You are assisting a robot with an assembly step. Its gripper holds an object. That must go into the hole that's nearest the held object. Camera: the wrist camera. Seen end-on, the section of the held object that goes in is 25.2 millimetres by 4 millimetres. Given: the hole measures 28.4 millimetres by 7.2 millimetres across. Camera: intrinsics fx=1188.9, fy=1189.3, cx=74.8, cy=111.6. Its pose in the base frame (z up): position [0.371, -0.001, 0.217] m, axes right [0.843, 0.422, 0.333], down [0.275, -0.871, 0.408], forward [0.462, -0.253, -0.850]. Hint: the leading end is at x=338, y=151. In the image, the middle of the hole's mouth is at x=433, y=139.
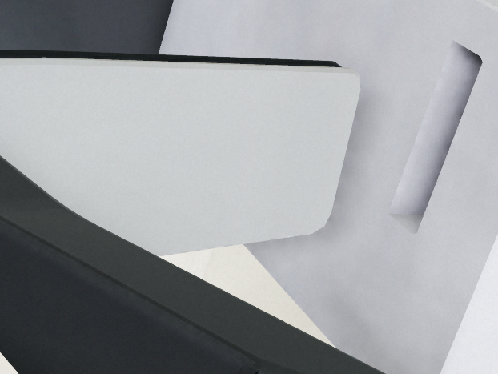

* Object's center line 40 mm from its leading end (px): x=117, y=161
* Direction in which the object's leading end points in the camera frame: [0.81, -0.01, 0.59]
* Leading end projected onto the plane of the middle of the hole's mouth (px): x=423, y=159
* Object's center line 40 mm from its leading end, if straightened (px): x=81, y=128
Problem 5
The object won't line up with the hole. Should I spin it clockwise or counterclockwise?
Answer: Spin it 5° clockwise.
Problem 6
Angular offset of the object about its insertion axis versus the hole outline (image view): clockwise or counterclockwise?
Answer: counterclockwise
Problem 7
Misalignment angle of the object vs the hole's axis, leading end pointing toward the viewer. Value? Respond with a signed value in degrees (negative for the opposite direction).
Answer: -13
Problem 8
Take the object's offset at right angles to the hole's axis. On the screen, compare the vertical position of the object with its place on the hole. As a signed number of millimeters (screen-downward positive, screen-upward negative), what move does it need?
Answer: -3 mm
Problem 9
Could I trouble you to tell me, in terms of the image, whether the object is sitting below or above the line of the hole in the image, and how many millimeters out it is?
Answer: Below, 3 mm
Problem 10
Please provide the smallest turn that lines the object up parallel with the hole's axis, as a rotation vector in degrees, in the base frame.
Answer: [3, -14, 0]
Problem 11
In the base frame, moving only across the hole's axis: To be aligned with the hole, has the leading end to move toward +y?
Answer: Yes
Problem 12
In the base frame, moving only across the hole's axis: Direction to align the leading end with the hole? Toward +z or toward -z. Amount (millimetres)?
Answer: 0 mm
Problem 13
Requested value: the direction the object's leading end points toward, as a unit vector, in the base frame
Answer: [0.95, 0.20, -0.24]
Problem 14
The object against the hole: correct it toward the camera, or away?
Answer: toward the camera
